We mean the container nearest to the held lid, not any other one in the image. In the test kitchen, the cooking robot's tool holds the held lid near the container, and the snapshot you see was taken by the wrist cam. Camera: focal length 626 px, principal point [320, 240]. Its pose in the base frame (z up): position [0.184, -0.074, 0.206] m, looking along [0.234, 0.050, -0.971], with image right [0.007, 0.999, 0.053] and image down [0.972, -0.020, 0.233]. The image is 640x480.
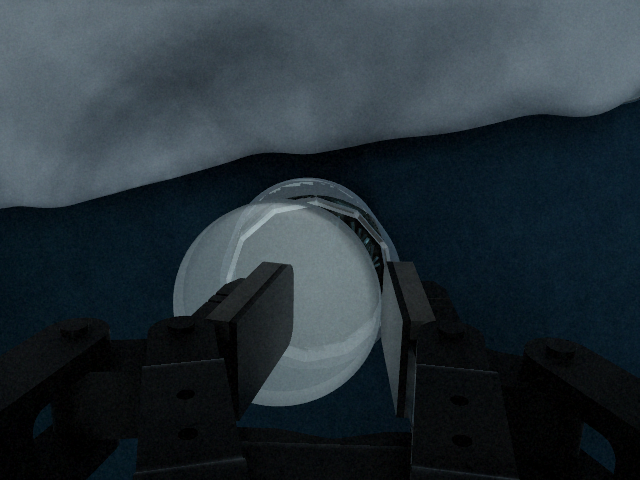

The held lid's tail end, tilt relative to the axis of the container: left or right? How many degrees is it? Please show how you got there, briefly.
Leading end at [280, 296]
10 mm back along its center line: [277, 304]
If it were straight, that would be at [280, 309]
The difference has a component of 2.8 px left
At about 3.86 px/mm, that's 2.8 / 3.86 = 0.7 mm
Its tail end leans asin(0.7 / 10) = 4° that way, so its leading end points right
So: Left, 4 degrees

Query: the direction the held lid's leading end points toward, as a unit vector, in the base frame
[0.12, 0.08, -0.99]

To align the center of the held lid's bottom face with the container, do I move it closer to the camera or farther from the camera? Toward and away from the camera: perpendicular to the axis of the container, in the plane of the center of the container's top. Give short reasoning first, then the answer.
Leading end at [280, 296], container at [311, 283]
Gap along the axis ≈ 5.2 mm
Pushed straight on, it lands at [280, 290]
Its miss has a component of 5.3 px farther from the camera
Scale that way ≈ 3.37 px/mm
Offset = 5.3 / 3.37 = 1.6 mm
So: Closer

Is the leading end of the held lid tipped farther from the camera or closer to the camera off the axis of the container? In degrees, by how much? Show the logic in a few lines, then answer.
If it were straight, the held lid would be seen about 19° from end-on
It's seen about 13° from end-on
Its tail end leans 19 - 13 = 6° closer to the camera, so its leading end points farther from the camera
So: Farther, 6 degrees

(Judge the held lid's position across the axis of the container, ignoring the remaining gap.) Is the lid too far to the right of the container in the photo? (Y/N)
N

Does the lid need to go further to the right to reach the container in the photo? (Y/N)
Y

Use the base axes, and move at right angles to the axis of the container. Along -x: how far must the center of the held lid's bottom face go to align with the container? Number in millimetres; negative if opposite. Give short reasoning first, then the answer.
Move right ≈ 8.7 mm, along [-0.03, 1.00, 0.00]
Move farther from the camera ≈ -1.6 mm, along [1.00, 0.03, 0.00]
x: 8.7 × -0.03 + -1.6 × 1.0 = -1.9 mm
So: 1.9

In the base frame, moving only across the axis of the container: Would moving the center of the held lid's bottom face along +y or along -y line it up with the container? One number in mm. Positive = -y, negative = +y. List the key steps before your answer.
Move right ≈ 8.7 mm, along [-0.03, 1.00, 0.00]
Move farther from the camera ≈ -1.6 mm, along [1.00, 0.03, 0.00]
y: 8.7 × 1.0 + -1.6 × 0.03 = 8.7 mm
So: -8.7

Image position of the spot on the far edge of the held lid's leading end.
[285, 391]

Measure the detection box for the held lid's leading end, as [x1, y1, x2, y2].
[183, 198, 379, 391]

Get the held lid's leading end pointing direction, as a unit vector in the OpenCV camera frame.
[0.02, -0.12, 0.99]
